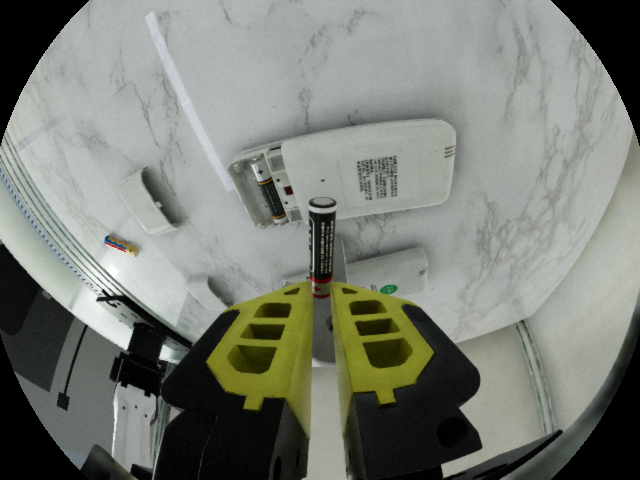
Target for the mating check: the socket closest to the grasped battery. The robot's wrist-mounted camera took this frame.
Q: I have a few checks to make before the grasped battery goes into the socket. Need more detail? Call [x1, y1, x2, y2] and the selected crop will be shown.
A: [250, 210, 390, 350]
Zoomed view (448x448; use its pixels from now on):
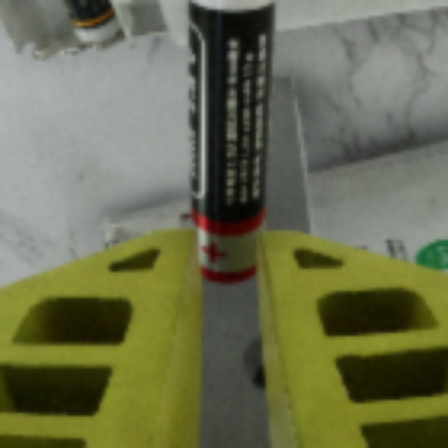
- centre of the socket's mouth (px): (274, 360)
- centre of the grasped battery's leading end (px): (227, 267)
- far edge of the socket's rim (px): (263, 334)
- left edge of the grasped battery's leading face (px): (193, 272)
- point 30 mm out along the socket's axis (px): (240, 273)
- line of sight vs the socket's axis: 26 degrees
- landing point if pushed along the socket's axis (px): (260, 348)
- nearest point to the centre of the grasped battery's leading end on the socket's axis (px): (243, 280)
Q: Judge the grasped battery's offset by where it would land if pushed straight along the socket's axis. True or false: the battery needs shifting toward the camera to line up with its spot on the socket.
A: True
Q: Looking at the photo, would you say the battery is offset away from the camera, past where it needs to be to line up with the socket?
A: Yes
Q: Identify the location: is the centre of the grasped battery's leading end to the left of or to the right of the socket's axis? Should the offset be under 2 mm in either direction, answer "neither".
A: neither
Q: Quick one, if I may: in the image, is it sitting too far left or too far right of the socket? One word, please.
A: left
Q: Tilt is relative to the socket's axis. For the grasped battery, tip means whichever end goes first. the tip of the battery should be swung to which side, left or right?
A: right
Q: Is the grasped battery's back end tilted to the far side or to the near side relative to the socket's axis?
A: far side
